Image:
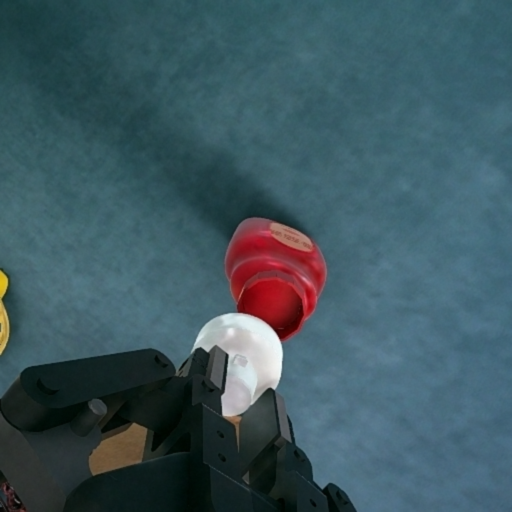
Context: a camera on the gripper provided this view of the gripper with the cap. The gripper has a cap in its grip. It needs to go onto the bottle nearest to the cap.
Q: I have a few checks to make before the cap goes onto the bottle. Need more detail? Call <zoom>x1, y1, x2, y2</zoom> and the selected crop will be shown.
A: <zoom>150, 270, 380, 500</zoom>
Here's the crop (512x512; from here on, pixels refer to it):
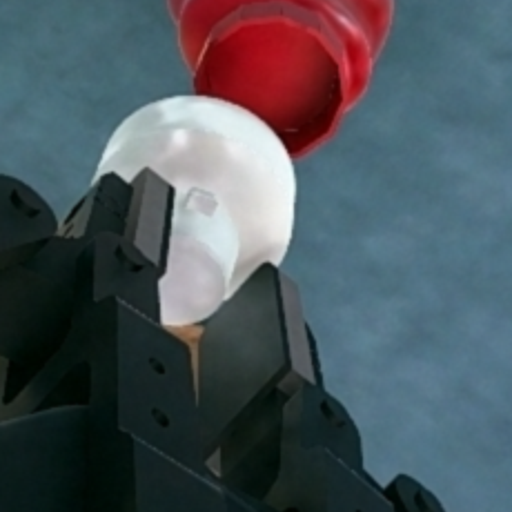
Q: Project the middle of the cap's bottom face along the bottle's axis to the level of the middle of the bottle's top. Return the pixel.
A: [206, 141]
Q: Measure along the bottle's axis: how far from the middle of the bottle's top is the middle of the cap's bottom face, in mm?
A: 21.3 mm
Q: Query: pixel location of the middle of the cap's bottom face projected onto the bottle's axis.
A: [268, 125]
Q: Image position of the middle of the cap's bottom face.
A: [197, 180]
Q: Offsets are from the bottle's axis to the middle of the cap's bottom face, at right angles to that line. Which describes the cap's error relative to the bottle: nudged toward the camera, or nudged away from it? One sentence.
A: It's nudged away from the camera.
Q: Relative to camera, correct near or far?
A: Near
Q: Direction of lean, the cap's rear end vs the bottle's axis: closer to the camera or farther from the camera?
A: farther
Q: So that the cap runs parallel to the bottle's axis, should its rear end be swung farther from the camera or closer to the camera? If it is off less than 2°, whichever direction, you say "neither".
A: closer
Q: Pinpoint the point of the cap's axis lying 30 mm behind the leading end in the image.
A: [176, 268]
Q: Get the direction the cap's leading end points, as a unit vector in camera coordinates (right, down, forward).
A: [0.10, -0.36, 0.93]
